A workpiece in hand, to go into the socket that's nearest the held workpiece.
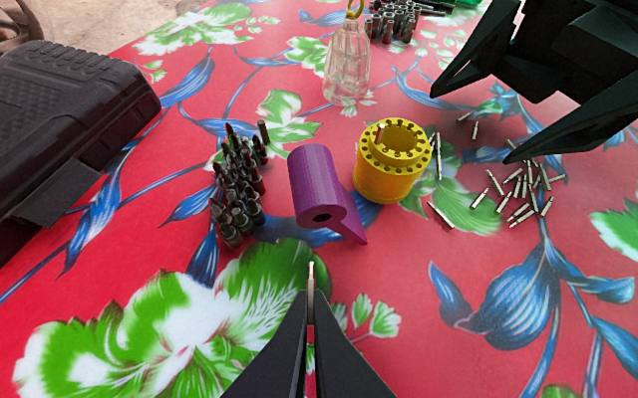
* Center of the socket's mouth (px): [322, 217]
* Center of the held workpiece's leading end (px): [311, 261]
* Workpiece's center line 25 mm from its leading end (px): [310, 319]
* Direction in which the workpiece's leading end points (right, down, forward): [0.00, -0.84, 0.55]
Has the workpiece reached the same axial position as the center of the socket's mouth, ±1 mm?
No
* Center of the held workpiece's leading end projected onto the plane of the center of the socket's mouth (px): [304, 222]
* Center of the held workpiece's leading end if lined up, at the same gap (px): [330, 256]
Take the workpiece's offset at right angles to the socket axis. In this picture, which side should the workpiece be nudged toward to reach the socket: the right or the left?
It should be nudged toward the right.
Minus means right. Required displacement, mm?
-9.3 mm
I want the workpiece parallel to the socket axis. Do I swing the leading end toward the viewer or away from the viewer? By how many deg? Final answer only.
Toward, 4°
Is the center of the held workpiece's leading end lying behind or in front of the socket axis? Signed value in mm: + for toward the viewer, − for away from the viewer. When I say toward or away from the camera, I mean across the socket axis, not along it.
-1.8
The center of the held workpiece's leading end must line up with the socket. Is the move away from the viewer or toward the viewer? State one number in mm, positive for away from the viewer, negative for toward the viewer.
-1.8
